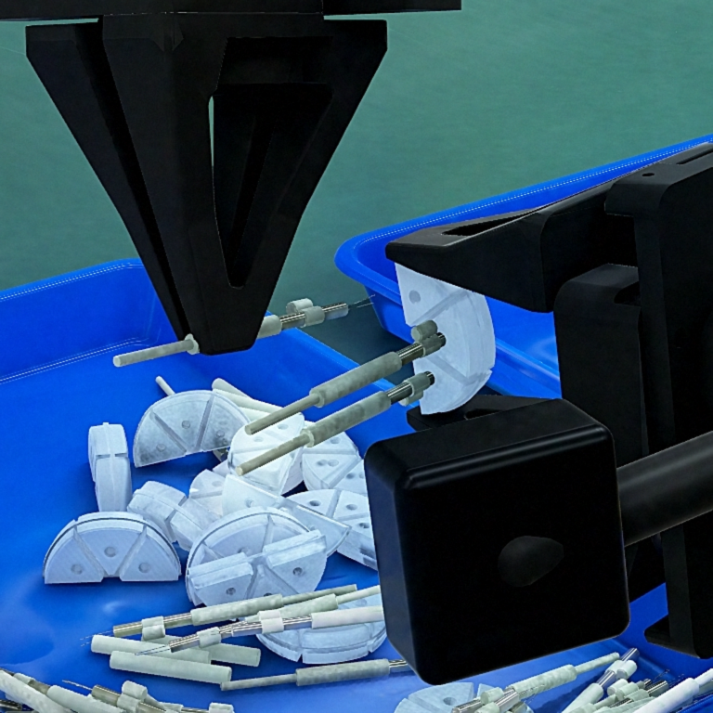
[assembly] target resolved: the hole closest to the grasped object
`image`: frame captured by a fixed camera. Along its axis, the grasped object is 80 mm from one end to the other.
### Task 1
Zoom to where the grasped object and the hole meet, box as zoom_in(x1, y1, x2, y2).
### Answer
zoom_in(250, 190, 460, 400)
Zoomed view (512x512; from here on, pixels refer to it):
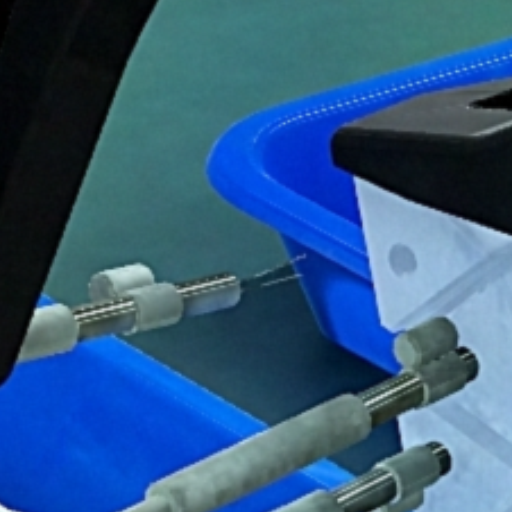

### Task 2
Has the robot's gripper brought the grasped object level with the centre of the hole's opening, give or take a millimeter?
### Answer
Yes
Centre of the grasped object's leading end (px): (303, 265)
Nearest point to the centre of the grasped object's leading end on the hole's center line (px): (403, 261)
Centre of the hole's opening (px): (404, 260)
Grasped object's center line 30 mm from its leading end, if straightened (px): (89, 357)

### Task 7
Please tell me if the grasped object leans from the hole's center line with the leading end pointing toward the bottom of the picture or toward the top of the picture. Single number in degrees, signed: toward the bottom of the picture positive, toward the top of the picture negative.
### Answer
+7

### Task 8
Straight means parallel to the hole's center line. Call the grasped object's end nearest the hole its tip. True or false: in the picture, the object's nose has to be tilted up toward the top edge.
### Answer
True

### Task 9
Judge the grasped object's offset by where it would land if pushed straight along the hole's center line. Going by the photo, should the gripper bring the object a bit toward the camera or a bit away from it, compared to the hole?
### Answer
A bit toward the camera, 13.3 mm.

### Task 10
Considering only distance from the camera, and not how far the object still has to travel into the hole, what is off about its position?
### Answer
It is too far from the camera

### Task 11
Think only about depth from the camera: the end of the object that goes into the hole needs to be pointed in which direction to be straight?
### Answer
Toward the camera

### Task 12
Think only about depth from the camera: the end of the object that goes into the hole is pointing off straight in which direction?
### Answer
Away from the camera
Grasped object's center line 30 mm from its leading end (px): (85, 315)
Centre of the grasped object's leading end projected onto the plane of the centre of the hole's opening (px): (304, 264)
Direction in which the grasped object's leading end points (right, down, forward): [0.69, -0.18, 0.70]
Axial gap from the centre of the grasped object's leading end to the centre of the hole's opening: 0.1 mm
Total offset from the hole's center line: 13.8 mm
